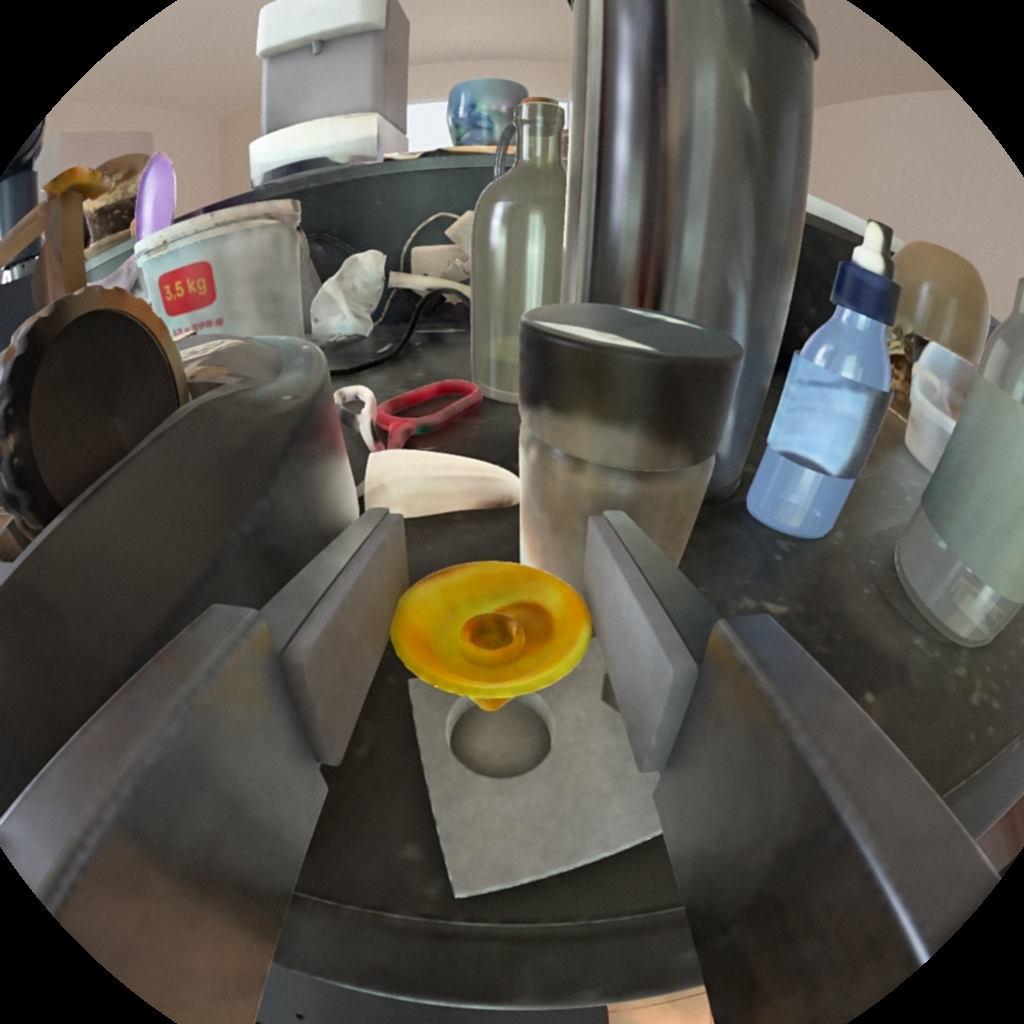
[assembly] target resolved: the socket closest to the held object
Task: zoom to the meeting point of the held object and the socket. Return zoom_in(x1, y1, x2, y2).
zoom_in(380, 570, 630, 820)
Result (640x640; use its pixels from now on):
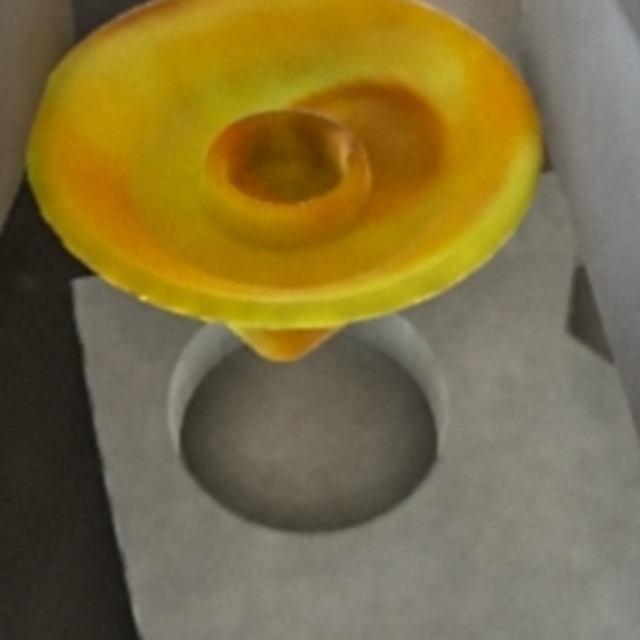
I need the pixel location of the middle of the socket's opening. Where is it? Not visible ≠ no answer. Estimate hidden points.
(308, 403)
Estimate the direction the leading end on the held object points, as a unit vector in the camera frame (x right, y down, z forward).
[-0.02, 0.89, 0.45]
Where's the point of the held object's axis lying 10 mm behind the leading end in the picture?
(285, 186)
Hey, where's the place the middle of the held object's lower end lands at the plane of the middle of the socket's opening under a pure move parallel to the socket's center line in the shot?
(290, 365)
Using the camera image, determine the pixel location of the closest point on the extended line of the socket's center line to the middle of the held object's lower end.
(307, 315)
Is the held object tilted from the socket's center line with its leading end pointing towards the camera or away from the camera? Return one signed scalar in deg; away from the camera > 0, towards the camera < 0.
-12
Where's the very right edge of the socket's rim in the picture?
(448, 397)
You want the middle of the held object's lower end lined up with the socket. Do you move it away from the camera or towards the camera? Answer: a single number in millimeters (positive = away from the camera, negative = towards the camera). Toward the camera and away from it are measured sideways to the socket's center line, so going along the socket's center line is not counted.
-4.1
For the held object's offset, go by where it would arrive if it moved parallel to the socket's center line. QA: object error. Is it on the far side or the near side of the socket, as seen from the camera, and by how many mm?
Far side, 4.1 mm
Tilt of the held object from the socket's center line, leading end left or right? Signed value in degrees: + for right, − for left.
-1
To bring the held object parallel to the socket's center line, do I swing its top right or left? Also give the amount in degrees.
1° left
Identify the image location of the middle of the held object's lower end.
(286, 272)
